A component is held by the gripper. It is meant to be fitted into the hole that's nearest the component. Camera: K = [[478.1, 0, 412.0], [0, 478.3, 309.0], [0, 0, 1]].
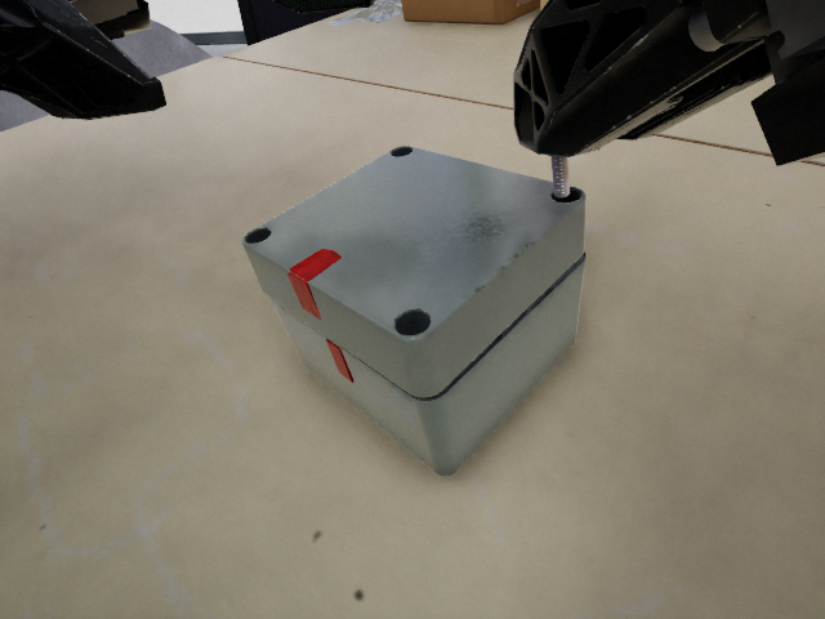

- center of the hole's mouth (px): [566, 194]
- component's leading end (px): [562, 195]
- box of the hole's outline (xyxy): [551, 187, 581, 202]
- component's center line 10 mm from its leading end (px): [559, 159]
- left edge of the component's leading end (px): [554, 196]
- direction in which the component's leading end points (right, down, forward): [0.23, 0.85, 0.48]
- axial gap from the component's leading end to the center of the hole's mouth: 2 mm
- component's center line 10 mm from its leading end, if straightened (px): [564, 161]
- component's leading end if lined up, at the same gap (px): [566, 187]
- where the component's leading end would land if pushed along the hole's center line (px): [562, 202]
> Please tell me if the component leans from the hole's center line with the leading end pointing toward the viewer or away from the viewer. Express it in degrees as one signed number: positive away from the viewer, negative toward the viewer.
-11
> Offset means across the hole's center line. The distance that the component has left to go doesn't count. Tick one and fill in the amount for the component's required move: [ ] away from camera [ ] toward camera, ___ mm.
Away from camera, 4 mm
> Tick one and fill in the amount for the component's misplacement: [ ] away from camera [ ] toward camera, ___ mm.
Toward camera, 4 mm
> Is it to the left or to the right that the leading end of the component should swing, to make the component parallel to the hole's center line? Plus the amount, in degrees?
7° left
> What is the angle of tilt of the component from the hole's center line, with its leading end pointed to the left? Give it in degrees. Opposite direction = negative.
-7
